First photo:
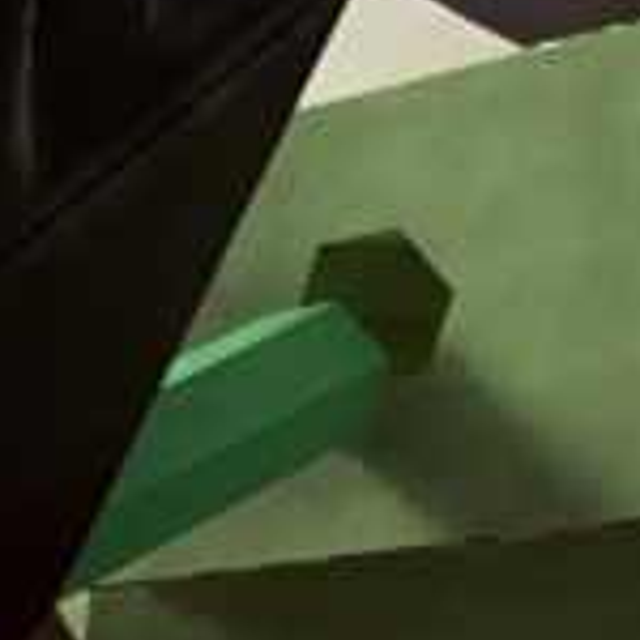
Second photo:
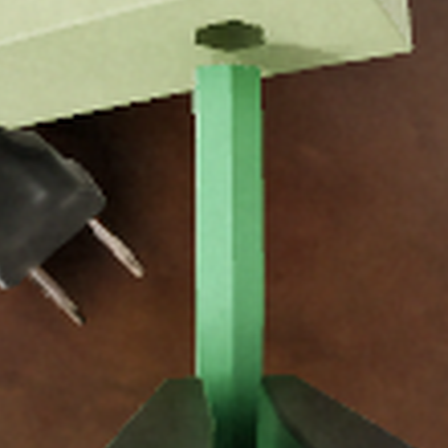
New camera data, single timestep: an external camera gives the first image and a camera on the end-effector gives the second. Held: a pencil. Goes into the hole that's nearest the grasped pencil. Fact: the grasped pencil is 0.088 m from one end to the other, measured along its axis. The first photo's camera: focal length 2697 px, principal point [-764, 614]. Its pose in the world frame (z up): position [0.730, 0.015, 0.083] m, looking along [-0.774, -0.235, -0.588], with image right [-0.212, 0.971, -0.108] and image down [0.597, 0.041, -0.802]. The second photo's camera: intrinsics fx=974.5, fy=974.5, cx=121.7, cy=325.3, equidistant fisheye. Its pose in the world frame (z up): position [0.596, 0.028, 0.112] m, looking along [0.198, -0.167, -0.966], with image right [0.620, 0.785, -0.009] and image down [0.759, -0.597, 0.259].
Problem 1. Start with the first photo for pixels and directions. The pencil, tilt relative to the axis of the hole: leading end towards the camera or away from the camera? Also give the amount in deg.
6° towards

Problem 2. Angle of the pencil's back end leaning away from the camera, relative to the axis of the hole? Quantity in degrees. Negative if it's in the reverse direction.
+6

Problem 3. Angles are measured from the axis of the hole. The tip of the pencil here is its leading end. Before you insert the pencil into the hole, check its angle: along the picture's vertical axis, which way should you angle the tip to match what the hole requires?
Down

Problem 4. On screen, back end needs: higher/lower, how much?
Higher, 13°

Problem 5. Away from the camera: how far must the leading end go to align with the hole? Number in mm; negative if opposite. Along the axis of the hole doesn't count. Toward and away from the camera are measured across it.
-1.6

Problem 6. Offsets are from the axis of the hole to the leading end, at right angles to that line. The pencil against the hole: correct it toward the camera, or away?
toward the camera

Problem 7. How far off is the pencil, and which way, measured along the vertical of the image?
2.9 mm toward the bottom
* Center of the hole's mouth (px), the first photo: [372, 307]
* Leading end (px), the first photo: [323, 369]
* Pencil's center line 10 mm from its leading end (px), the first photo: [214, 426]
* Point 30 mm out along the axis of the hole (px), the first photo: [57, 334]
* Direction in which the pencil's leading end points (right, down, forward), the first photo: [0.77, -0.34, 0.55]
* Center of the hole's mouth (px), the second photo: [231, 36]
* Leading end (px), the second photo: [226, 68]
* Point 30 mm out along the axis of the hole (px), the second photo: [241, 315]
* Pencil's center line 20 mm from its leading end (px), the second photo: [229, 250]
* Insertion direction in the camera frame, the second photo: [-0.01, -0.99, 0.12]
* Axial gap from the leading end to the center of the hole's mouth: 2.4 mm
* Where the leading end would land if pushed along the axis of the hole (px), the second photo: [225, 48]
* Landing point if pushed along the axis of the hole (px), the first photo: [345, 366]

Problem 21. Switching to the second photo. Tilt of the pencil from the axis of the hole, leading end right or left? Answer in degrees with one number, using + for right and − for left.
+1

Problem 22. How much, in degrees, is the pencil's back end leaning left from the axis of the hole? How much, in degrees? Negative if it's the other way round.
+1
